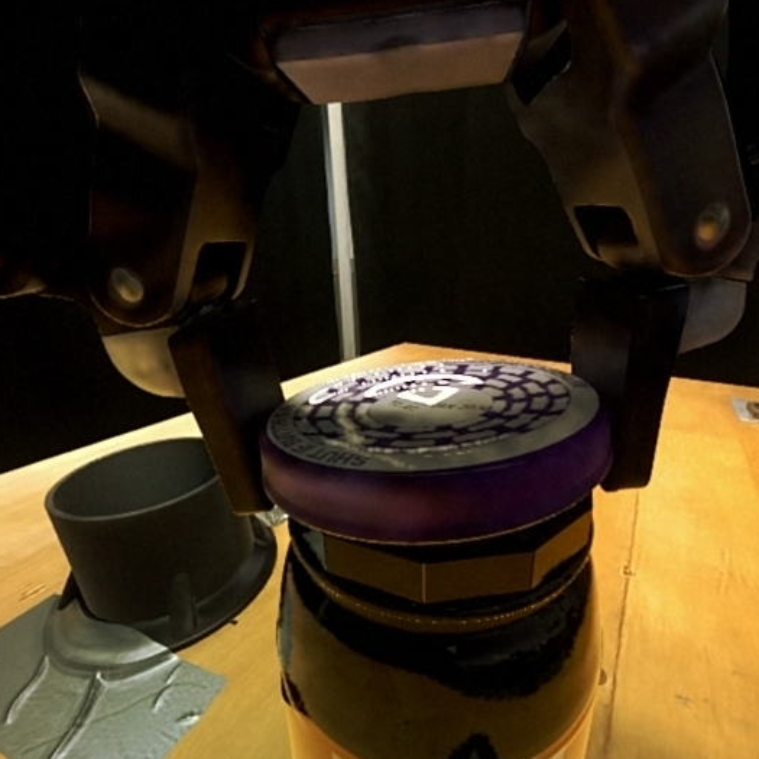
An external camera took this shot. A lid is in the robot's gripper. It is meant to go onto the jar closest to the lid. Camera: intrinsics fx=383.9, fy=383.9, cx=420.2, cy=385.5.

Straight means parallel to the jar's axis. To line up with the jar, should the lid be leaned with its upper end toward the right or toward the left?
Its upper end should be leaned toward the right.

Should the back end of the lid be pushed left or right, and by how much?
Right, 5°

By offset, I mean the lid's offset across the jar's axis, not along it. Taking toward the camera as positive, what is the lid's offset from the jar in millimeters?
-1 mm

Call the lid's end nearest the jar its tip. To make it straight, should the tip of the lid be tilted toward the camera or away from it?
The tip should be tilted 2° away from the camera.

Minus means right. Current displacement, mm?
1 mm

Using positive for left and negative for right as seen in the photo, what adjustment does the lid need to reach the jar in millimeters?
-1 mm
